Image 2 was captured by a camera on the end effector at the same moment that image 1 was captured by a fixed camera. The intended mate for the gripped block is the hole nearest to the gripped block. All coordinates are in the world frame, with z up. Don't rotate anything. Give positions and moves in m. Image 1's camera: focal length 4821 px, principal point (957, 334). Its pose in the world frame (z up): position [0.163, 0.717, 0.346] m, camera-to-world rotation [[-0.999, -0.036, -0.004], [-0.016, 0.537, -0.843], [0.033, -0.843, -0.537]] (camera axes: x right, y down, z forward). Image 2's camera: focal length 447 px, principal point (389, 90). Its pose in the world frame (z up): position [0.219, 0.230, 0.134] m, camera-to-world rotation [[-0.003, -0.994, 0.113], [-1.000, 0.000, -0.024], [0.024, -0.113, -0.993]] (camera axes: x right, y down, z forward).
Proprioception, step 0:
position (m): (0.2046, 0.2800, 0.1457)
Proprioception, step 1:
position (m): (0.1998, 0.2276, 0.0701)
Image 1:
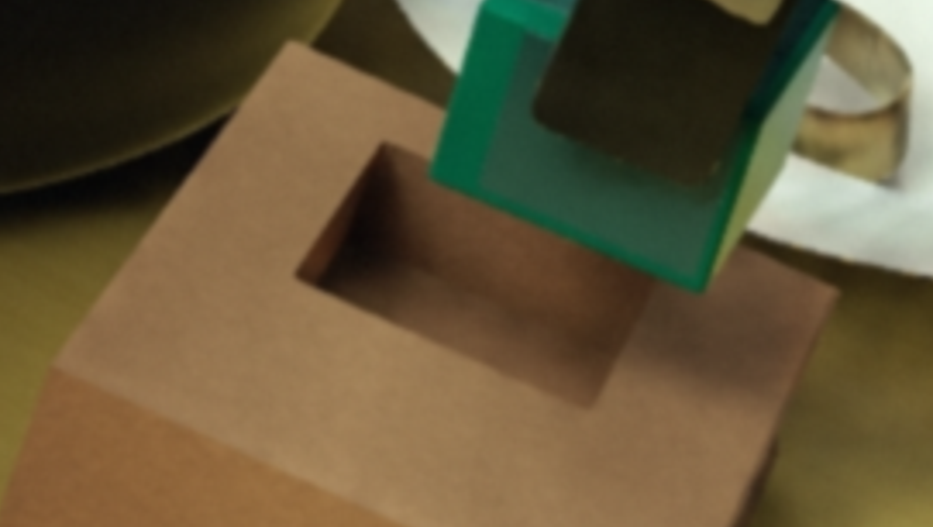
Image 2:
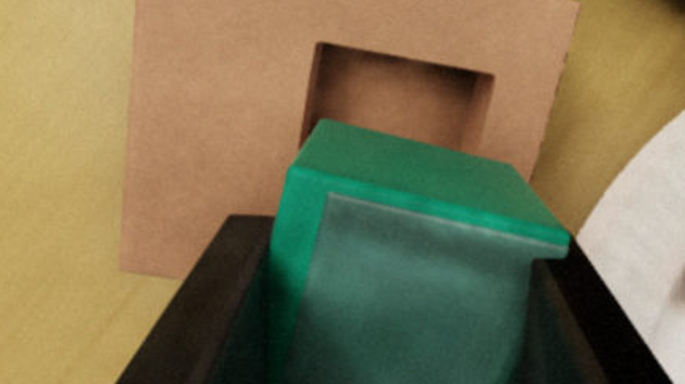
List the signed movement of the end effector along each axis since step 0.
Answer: (-0.0048, -0.0524, -0.0756)
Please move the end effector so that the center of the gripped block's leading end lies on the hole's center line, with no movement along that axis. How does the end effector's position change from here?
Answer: (0.0088, 0.0002, 0.0032)
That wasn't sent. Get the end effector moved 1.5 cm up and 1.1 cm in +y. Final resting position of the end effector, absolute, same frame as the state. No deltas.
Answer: (0.1998, 0.2386, 0.0851)
